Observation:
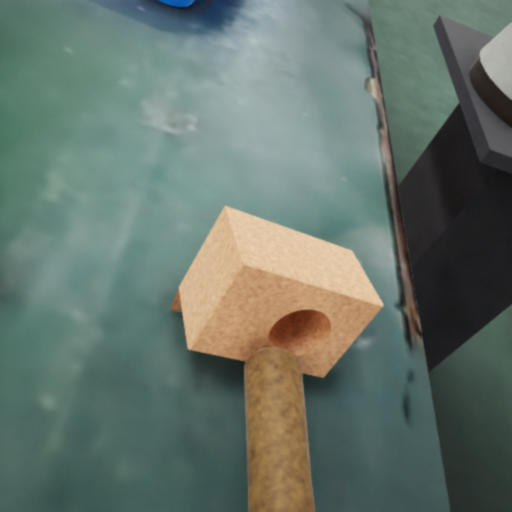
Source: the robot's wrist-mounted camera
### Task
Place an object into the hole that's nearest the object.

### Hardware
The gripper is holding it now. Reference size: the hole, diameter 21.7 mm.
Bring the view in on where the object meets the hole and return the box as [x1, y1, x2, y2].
[170, 270, 400, 500]
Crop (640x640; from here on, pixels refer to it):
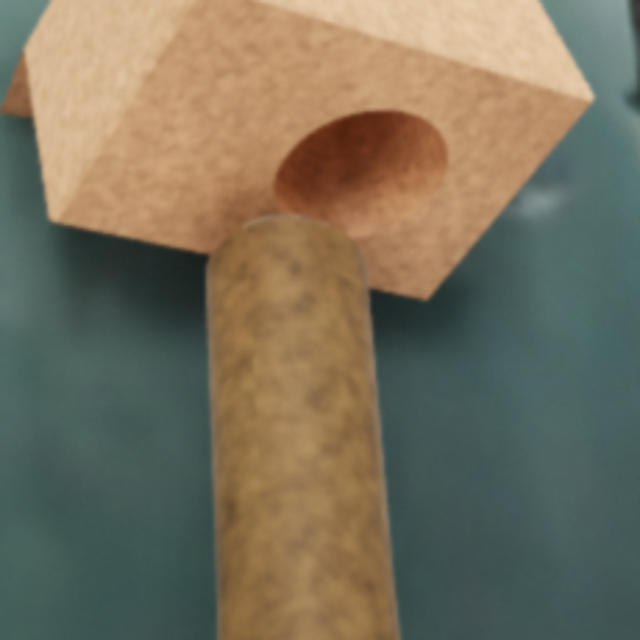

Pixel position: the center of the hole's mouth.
(361, 176)

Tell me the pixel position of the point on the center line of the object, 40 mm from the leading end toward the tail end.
(306, 564)

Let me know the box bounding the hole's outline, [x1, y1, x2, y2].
[273, 110, 447, 238]

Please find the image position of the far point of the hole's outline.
(378, 232)

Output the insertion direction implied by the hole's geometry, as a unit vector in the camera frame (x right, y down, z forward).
[-0.21, -0.61, 0.77]

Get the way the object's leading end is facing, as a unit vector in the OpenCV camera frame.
[-0.03, -0.61, 0.79]

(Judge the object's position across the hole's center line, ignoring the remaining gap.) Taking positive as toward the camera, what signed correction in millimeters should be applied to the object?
+4.6 mm

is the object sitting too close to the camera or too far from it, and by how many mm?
too far from the camera, 4.6 mm

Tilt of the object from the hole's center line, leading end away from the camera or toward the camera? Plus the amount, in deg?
Away, 3 degrees

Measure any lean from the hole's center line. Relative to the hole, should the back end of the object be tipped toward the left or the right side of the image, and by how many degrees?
Toward the right side, 10 degrees

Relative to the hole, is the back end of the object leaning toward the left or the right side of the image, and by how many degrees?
Toward the left side, 10 degrees
